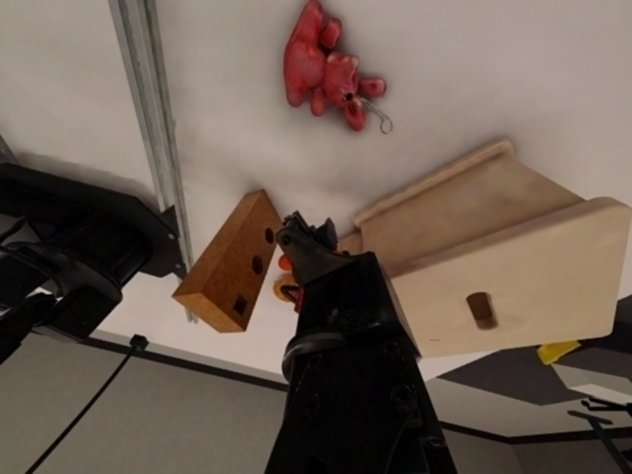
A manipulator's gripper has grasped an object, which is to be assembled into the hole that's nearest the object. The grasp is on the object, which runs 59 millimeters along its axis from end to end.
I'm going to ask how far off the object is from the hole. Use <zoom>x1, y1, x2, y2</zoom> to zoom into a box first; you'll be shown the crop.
<zoom>210, 210, 310, 310</zoom>
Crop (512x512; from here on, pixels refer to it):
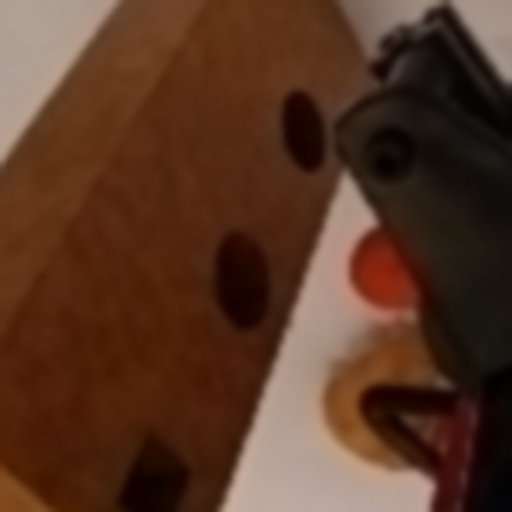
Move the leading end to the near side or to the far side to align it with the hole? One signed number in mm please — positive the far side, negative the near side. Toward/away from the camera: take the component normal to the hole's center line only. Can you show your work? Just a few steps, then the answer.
Leading end at (354,280), hole at (242,280)
Gap along the axis ≈ 24.7 mm
Pushed straight in, it lands at (237,298)
Its miss has a component of 7.1 px to the near side
Scale that way ≈ 3.06 px/mm
Offset = 7.1 / 3.06 = 2.3 mm
Final answer: 2.3
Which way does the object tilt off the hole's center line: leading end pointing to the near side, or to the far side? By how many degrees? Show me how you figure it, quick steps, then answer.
Leading end at (354,280)
10 mm back along its center line: (402,264)
If it were straight, that would be at (403,273)
The difference has a component of 0.0 px to the far side
At about 2.41 px/mm, that's 0.0 / 2.41 = 0.0 mm
Its rear end leans asin(0.0 / 10) = 0° that way
Final answer: 0°
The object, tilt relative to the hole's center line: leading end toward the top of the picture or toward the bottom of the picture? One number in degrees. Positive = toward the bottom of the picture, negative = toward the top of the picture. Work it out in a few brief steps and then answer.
Leading end at (354,280)
10 mm back along its center line: (402,264)
If it were straight, that would be at (403,273)
The difference has a component of 8.7 px toward the top of the picture
At about 5.61 px/mm, that's 8.7 / 5.61 = 1.6 mm
Its rear end leans asin(1.6 / 10) = 9° that way, so its leading end points toward the bottom of the picture
Final answer: 9
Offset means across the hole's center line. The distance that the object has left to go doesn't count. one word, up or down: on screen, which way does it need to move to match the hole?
up
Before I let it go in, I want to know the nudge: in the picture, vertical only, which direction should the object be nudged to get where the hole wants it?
Up
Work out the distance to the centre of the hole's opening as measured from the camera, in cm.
21.1 cm
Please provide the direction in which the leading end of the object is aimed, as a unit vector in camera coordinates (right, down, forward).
[-0.91, 0.33, 0.27]
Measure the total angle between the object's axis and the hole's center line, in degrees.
9
